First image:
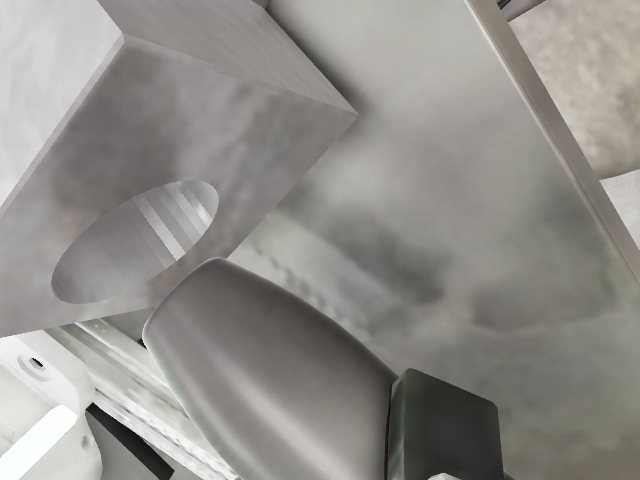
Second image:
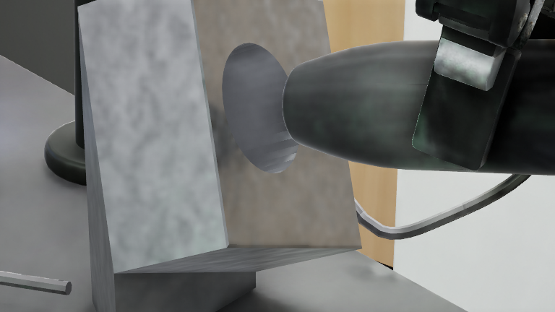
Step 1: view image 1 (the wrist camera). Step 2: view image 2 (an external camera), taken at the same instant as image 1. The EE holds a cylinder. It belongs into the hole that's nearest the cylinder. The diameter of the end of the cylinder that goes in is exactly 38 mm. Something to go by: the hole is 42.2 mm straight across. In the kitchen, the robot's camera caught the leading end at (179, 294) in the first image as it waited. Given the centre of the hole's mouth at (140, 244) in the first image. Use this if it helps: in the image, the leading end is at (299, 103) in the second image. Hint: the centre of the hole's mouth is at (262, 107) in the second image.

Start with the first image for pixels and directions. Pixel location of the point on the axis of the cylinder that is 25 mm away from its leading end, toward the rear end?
(261, 370)

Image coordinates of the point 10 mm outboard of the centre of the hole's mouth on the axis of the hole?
(164, 278)

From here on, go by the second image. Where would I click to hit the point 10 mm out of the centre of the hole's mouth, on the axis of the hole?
(288, 100)

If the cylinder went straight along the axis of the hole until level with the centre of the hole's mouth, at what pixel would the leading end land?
(261, 114)

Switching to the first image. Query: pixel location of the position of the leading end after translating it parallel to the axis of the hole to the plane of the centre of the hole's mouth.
(145, 246)

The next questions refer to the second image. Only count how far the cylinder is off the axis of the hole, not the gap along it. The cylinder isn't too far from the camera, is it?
No, it isn't.

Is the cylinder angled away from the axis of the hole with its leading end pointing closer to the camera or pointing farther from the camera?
Closer
